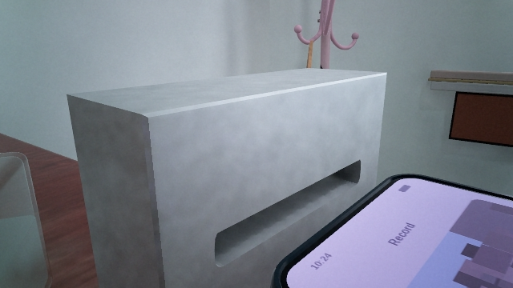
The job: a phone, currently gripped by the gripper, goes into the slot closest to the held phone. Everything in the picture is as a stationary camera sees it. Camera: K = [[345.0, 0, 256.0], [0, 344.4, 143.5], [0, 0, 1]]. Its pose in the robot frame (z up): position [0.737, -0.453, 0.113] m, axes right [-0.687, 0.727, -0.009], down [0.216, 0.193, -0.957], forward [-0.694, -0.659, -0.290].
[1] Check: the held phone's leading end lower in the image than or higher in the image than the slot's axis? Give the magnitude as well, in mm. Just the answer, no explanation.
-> Lower, 2.0 mm

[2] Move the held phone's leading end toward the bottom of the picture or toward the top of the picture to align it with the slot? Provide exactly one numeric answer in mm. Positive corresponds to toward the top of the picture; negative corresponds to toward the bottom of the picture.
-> 2.0

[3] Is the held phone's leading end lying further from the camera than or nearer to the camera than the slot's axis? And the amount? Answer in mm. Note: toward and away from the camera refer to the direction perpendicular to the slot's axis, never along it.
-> Nearer, 0.5 mm

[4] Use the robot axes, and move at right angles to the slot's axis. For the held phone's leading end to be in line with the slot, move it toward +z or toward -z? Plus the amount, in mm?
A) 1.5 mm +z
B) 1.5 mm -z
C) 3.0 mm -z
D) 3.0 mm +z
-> A

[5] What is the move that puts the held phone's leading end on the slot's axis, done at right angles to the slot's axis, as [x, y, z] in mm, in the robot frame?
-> [-1.5, 0.0, 1.5]

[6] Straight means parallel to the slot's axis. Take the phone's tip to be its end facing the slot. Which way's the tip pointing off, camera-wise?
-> Away from the camera.

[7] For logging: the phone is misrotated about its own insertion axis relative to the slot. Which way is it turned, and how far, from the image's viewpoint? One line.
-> counterclockwise 5 degrees

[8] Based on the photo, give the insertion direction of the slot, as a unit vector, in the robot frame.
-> [0.00, -1.00, 0.00]
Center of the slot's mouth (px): (304, 202)
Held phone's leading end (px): (340, 223)
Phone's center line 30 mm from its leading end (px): (449, 265)
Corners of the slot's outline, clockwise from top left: (213, 235), (361, 158), (359, 182), (215, 271)
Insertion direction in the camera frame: [-0.73, -0.19, 0.66]

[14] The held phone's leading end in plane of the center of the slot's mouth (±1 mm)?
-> No
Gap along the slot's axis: 14.3 mm
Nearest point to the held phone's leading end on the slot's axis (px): (343, 216)
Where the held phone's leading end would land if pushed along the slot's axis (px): (301, 208)
